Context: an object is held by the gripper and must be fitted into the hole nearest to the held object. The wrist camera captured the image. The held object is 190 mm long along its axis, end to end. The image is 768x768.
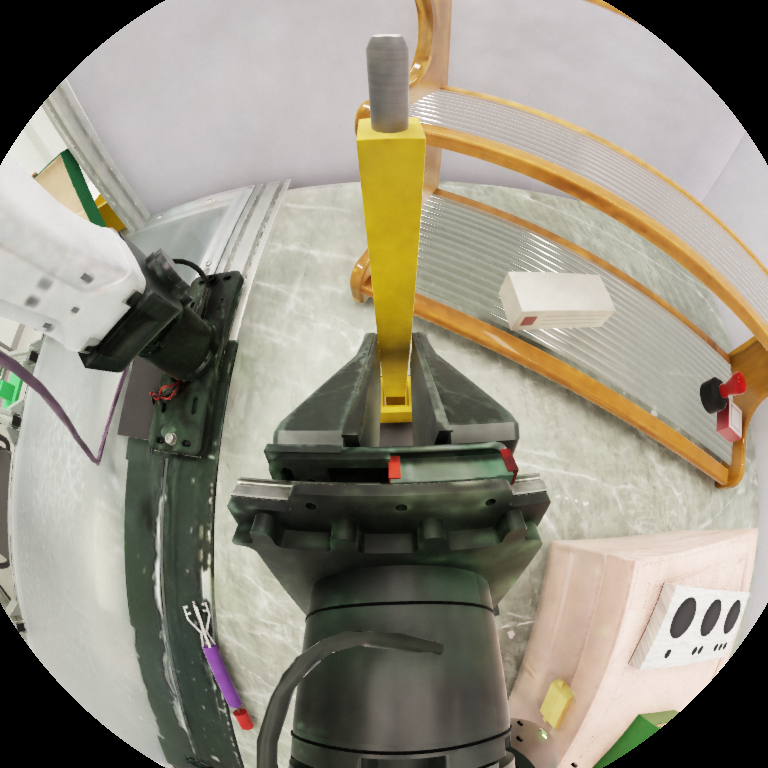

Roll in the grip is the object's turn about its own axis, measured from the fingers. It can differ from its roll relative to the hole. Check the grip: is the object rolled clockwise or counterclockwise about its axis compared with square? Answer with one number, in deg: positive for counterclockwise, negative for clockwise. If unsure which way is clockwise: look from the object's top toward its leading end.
1

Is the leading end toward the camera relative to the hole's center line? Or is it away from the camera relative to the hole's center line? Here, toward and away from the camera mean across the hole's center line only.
away

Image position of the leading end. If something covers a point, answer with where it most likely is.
(394, 388)

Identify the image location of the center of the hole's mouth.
(395, 394)

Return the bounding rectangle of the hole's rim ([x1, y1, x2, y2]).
[383, 382, 408, 406]

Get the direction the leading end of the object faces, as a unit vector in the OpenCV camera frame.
[0.03, 0.35, 0.94]

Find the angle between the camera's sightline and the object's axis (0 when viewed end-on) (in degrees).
19°

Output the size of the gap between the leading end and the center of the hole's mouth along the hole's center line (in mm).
4 mm

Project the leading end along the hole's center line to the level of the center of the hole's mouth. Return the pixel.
(394, 390)

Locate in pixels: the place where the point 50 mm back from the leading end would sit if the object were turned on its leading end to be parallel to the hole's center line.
(393, 356)

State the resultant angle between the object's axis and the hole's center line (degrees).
0°
